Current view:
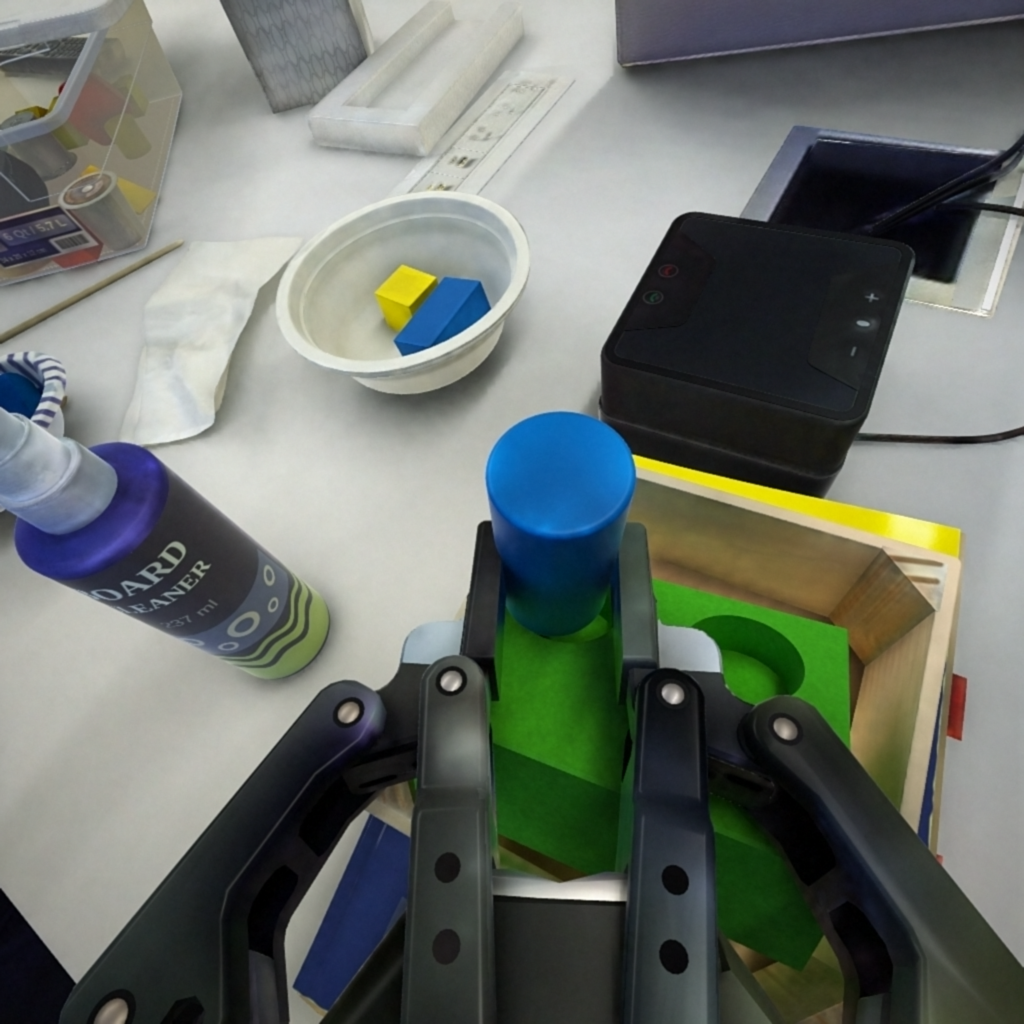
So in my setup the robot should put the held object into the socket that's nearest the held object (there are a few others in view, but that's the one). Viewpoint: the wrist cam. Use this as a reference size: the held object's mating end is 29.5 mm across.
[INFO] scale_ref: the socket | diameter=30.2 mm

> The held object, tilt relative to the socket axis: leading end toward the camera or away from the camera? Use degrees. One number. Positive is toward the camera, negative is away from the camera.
-28
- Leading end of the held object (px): (554, 586)
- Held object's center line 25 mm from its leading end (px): (555, 547)
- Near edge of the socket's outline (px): (566, 642)
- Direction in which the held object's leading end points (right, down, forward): [0.05, 0.49, 0.87]
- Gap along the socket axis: 6.8 mm
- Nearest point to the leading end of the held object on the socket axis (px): (568, 585)
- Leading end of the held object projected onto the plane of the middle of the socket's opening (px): (553, 605)
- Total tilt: 28°
